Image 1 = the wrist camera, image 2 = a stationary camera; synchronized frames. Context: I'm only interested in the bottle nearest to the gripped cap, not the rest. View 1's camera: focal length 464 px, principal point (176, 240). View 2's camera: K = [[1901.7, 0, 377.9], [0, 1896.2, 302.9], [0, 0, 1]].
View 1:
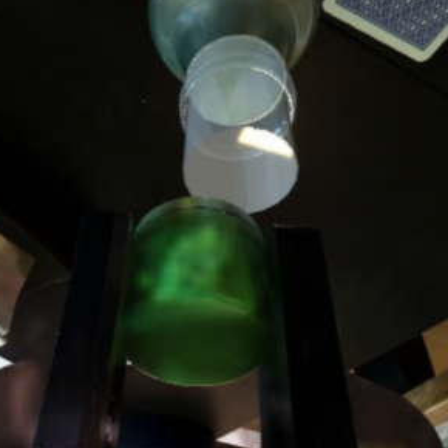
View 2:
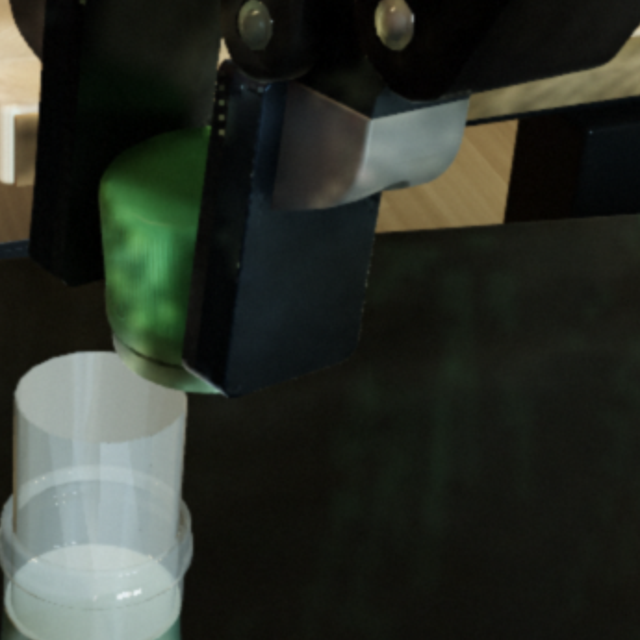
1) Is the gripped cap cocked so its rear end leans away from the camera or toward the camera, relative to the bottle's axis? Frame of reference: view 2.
toward
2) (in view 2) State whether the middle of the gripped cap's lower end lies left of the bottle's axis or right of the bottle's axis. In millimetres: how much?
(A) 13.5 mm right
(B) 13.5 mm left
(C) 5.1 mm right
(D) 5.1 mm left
A
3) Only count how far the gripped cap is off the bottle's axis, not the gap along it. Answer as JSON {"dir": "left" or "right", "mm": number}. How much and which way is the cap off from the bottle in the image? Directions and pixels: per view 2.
{"dir": "right", "mm": 13.5}
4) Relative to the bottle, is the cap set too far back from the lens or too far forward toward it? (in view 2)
Too far back from the lens, 2.6 mm.
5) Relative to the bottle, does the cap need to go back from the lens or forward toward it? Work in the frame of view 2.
Forward toward the lens, 2.6 mm.
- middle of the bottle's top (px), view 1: (240, 175)
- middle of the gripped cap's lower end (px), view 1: (197, 248)
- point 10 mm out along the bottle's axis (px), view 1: (242, 214)
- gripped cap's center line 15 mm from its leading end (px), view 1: (196, 308)
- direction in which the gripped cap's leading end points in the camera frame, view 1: [0.05, -0.66, 0.75]
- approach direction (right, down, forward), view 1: [0.06, -0.75, 0.66]
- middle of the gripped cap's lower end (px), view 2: (215, 332)
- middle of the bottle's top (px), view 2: (101, 394)
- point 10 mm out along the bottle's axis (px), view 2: (103, 324)
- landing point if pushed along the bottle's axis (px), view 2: (211, 388)
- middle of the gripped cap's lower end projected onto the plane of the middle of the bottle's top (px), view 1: (198, 218)
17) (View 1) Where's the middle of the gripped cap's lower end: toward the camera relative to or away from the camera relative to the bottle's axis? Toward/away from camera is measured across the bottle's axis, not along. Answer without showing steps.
away
